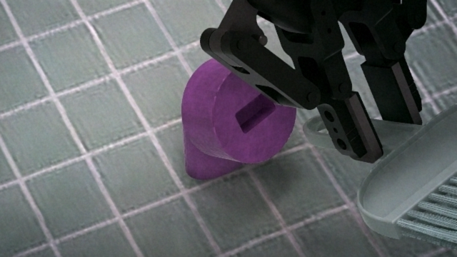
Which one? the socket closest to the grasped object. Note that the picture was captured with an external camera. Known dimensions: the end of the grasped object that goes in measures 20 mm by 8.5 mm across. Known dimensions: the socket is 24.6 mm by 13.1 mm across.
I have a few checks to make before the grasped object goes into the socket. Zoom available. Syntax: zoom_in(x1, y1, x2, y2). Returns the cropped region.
zoom_in(170, 0, 400, 230)
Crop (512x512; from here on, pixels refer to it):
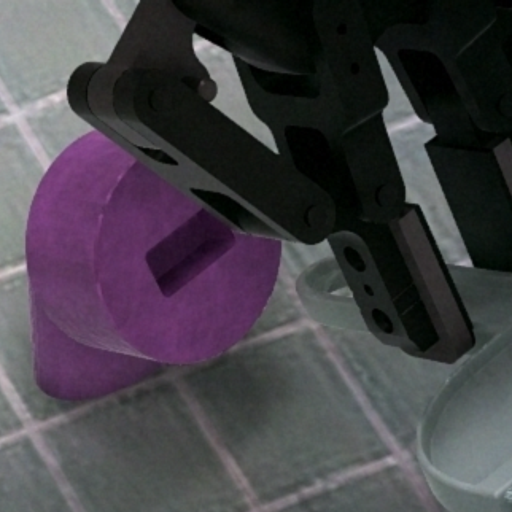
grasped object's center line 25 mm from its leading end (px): (379, 293)
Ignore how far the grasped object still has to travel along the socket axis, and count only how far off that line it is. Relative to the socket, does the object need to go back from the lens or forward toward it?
Forward toward the lens, 10.2 mm.
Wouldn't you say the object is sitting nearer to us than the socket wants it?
No
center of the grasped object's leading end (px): (311, 281)
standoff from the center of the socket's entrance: 34.6 mm
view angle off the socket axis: 37 degrees
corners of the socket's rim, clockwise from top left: (143, 254), (215, 197), (237, 243), (165, 300)
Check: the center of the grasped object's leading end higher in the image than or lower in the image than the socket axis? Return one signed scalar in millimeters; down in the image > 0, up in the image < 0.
2.5
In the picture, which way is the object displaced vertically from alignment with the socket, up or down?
Down
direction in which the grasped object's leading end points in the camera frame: [-0.58, -0.12, 0.81]
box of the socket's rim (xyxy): [143, 197, 237, 300]
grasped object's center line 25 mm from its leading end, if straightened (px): (379, 292)
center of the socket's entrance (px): (190, 249)
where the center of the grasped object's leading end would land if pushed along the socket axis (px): (222, 265)
